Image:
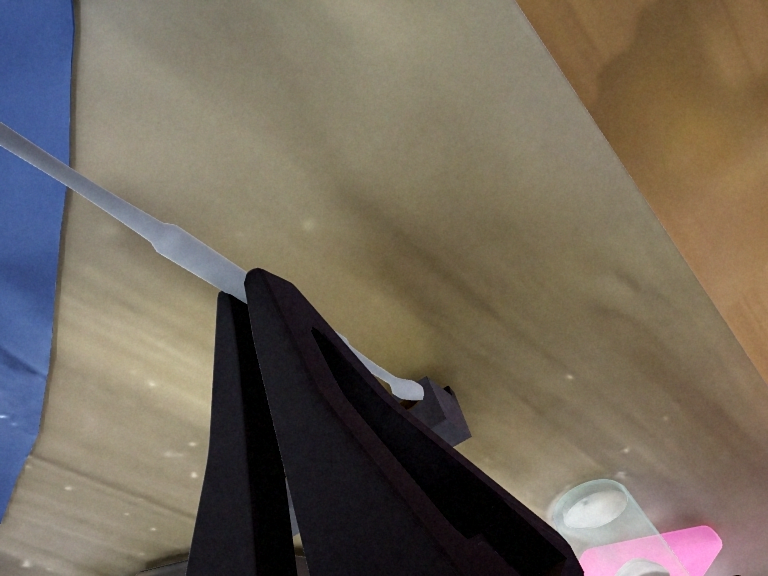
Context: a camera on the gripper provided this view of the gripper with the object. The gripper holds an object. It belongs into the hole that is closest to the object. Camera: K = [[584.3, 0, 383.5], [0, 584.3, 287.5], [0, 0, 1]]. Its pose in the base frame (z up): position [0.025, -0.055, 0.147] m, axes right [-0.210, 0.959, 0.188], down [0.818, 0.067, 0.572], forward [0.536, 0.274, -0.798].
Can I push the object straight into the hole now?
No. Shift the object 8.6 mm to the left and 1.8 mm toward the top of the picture. Then push it straight in.
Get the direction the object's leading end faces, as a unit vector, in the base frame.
[0.66, 0.68, -0.32]
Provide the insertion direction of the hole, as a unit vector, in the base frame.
[0.67, 0.67, -0.30]
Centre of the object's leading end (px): (422, 399)
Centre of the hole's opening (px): (407, 404)
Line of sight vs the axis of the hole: 29°
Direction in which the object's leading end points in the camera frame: [0.45, 0.41, 0.80]
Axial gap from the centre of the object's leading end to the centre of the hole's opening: 7.7 mm
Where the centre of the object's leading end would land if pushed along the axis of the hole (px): (431, 405)
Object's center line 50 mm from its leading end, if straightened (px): (340, 342)
